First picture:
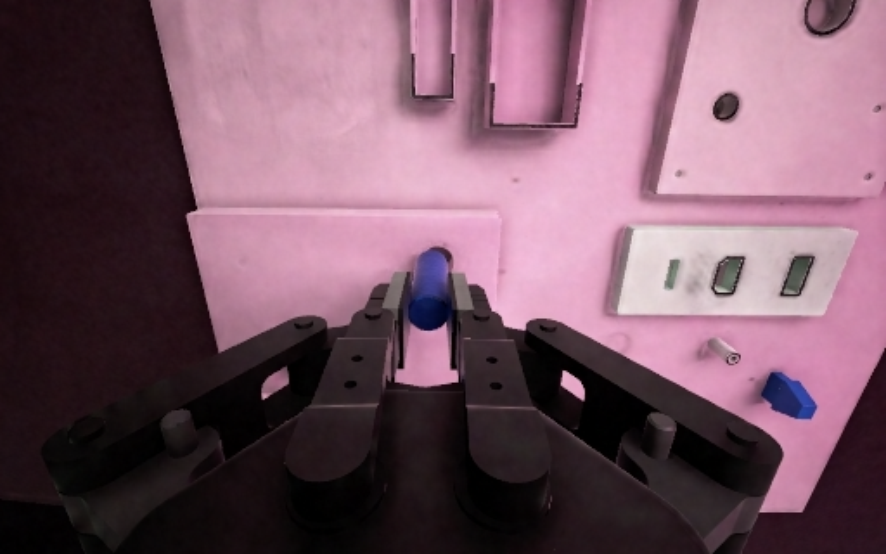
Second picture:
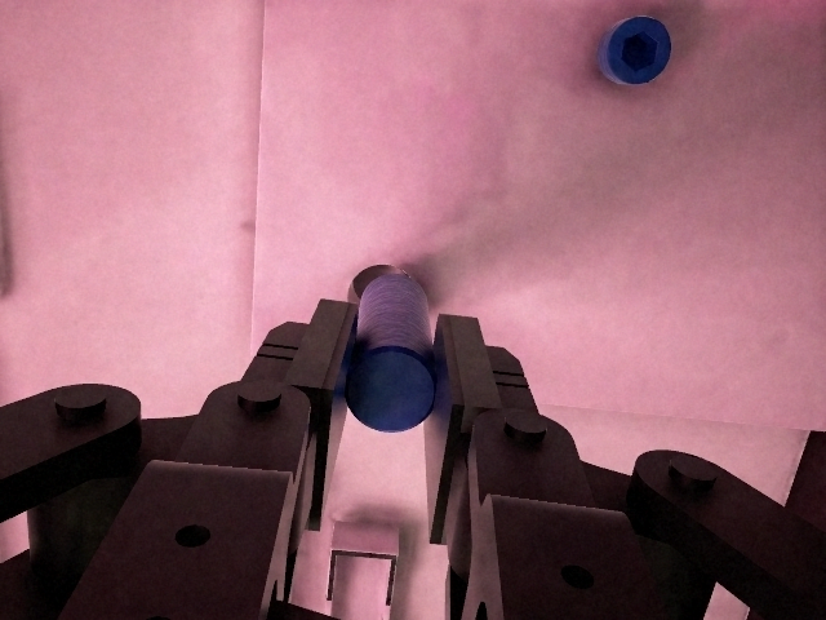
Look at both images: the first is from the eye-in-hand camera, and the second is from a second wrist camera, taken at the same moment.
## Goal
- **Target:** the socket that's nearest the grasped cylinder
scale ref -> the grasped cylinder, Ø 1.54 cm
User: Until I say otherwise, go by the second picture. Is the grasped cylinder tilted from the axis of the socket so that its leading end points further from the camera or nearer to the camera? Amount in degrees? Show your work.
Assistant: Leading end at (394, 305)
30 mm back along its center line: (392, 351)
If it were straight, that would be at (391, 356)
The difference has a component of 5.4 px nearer to the camera
At about 4.92 px/mm, that's 5.4 / 4.92 = 1.1 mm
Its tail end leans asin(1.1 / 30) = 2° that way, so its leading end points further from the camera
Answer: further, 2°

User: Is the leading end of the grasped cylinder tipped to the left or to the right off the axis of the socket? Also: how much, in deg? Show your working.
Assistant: Leading end at (394, 305)
30 mm back along its center line: (392, 351)
If it were straight, that would be at (391, 356)
The difference has a component of 0.4 px to the right
At about 5.32 px/mm, that's 0.4 / 5.32 = 0.1 mm
Its tail end leans asin(0.1 / 30) = 0° that way
Answer: 0°
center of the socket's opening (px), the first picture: (437, 262)
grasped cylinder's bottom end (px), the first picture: (431, 264)
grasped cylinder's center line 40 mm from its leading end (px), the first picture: (428, 303)
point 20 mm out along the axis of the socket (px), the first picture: (436, 277)
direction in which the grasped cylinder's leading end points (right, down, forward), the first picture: [0.00, -0.41, 0.91]
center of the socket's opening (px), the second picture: (382, 298)
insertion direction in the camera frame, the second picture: [-0.01, -0.33, 0.94]
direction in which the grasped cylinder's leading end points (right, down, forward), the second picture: [-0.02, -0.29, 0.96]
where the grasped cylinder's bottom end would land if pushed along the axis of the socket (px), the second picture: (394, 300)
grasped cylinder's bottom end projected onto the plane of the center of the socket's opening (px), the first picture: (431, 261)

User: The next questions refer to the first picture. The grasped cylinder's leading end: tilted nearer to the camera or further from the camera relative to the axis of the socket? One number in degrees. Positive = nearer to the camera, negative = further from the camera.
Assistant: 2

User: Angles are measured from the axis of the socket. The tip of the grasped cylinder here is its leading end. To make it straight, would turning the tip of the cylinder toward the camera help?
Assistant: No

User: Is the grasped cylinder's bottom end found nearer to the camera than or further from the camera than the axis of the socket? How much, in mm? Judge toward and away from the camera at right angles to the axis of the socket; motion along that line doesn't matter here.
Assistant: nearer, 0.1 mm
